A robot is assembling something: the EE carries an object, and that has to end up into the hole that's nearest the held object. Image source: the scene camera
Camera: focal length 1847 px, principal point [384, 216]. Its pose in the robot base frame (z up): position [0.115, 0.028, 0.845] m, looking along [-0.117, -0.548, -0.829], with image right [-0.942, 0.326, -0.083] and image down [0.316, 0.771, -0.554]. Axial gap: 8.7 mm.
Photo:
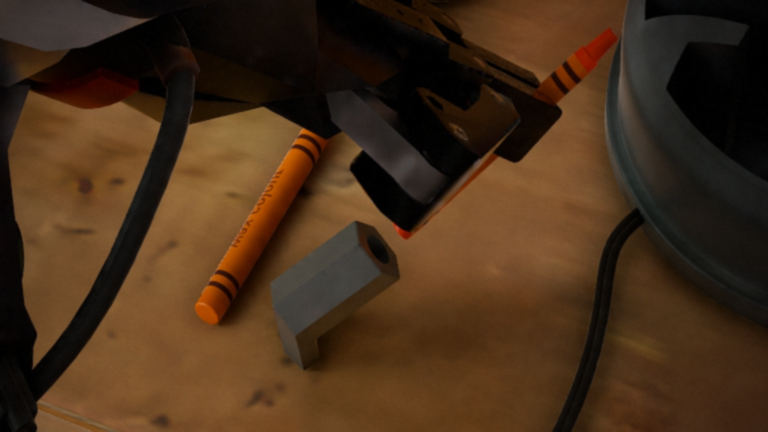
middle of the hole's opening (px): [378, 249]
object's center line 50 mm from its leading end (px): [522, 118]
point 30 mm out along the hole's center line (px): [455, 193]
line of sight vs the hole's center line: 69.9°
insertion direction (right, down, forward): [-0.76, 0.56, 0.33]
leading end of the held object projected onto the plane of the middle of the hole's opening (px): [377, 247]
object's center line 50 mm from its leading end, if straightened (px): [531, 135]
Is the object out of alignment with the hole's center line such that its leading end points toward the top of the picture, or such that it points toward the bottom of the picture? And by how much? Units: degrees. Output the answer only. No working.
down, 6.5°
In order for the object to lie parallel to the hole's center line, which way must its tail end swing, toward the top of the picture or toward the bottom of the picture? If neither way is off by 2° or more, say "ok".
down
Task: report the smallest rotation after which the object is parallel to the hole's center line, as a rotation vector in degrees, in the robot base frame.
[-5, 1, -7]
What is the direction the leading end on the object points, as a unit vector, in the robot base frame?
[0.86, 0.15, -0.50]
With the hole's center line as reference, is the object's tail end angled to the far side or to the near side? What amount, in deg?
far side, 6.0°
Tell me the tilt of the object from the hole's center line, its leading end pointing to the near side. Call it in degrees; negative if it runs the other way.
6.0
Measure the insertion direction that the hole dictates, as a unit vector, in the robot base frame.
[0.85, 0.00, -0.52]
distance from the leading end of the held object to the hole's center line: 1 mm
